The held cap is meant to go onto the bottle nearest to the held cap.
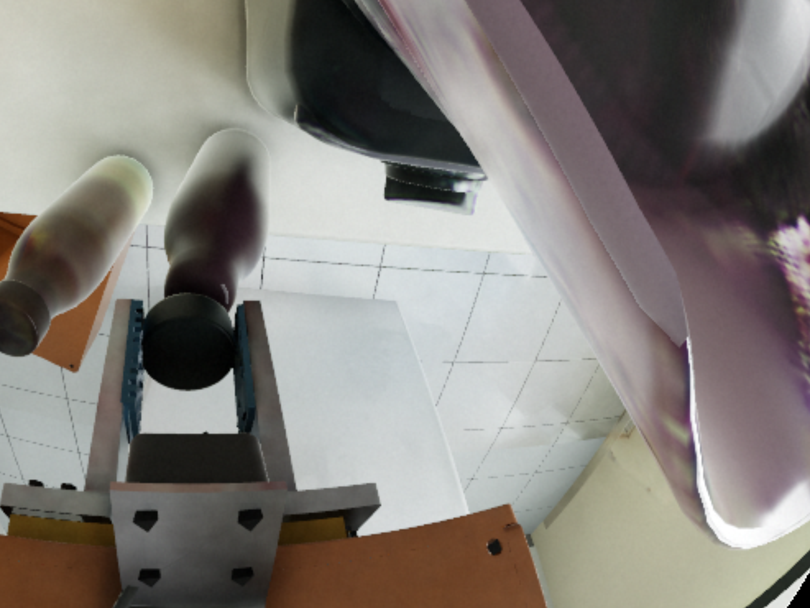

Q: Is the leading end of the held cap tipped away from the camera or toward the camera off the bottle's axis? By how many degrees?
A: Away, 3 degrees

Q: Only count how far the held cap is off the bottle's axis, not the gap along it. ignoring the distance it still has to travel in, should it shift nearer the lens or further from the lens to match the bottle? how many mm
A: nearer the lens, 7 mm

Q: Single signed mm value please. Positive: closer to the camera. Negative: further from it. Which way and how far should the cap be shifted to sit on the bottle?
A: 7

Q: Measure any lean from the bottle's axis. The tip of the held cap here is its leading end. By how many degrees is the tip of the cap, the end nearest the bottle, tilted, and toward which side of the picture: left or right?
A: 9° to the left

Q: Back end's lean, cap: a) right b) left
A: a
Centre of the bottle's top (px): [197, 302]
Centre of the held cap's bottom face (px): [187, 330]
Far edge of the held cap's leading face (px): [178, 364]
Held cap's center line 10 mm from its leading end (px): [187, 348]
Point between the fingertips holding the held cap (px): [187, 324]
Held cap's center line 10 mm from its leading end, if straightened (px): [182, 348]
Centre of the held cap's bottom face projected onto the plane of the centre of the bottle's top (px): [191, 316]
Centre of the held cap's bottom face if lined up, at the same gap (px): [193, 315]
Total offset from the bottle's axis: 7 mm
